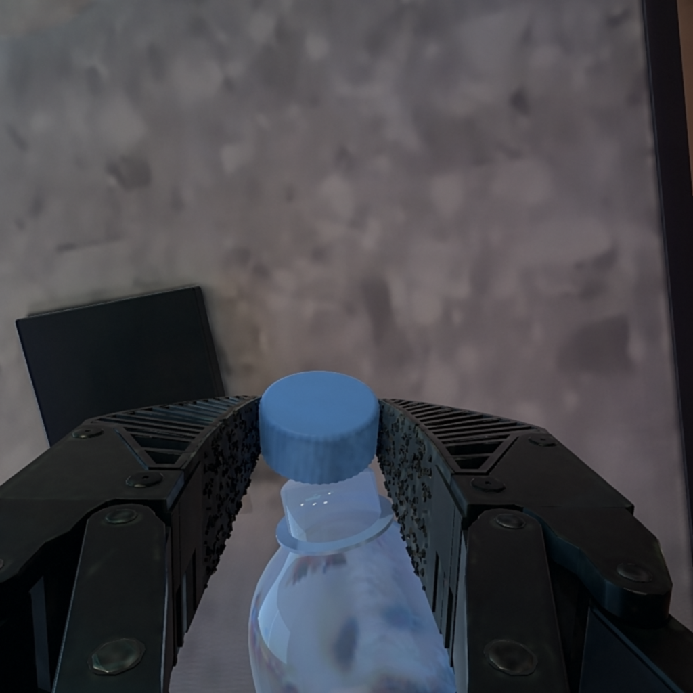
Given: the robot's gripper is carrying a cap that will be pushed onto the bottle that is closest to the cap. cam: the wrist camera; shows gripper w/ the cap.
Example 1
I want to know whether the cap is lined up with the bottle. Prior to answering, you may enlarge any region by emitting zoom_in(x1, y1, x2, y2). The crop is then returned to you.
zoom_in(190, 340, 410, 560)
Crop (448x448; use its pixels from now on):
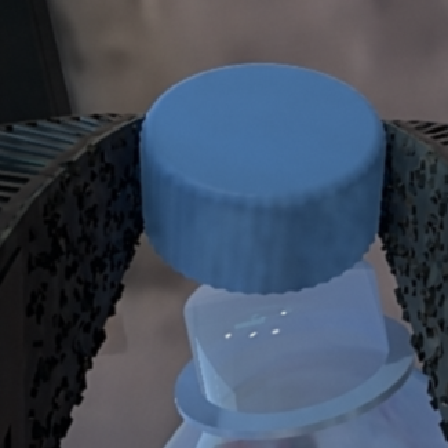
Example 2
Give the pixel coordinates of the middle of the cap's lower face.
(262, 212)
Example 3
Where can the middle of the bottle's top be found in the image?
(279, 290)
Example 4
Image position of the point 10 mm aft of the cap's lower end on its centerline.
(263, 149)
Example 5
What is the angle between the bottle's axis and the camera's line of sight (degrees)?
67°
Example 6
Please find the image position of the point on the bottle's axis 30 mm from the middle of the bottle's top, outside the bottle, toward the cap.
(234, 68)
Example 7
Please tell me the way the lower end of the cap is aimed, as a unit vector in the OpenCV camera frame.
[-0.04, 0.87, 0.48]
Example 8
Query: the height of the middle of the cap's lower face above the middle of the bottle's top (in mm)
11 mm
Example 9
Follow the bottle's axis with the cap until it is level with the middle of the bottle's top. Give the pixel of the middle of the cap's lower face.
(277, 289)
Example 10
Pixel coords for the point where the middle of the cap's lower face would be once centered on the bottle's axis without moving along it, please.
(264, 213)
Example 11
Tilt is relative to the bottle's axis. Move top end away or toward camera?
away
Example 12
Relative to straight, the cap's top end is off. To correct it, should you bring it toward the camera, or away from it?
away
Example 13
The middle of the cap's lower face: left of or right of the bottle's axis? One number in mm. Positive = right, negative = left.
0
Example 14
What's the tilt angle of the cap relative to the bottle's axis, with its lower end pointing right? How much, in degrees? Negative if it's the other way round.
-10
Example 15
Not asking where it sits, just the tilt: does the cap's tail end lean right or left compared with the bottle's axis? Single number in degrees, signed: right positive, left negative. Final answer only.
10
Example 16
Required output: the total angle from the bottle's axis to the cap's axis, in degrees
23°
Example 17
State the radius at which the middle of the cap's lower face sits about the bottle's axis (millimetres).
1 mm
